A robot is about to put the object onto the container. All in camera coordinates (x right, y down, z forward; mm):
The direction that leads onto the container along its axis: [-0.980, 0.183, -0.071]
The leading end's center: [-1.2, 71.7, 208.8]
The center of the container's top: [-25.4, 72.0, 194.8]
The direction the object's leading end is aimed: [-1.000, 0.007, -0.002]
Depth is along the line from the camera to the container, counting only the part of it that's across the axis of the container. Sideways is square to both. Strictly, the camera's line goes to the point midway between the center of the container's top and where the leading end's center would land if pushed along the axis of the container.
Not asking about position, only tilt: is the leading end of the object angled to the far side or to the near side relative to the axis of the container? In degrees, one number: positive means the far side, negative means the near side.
0.4
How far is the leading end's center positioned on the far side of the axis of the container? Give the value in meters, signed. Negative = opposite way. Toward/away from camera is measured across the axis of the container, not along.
0.013
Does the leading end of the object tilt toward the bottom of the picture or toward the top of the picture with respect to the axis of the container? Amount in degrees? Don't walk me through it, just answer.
10.9° up
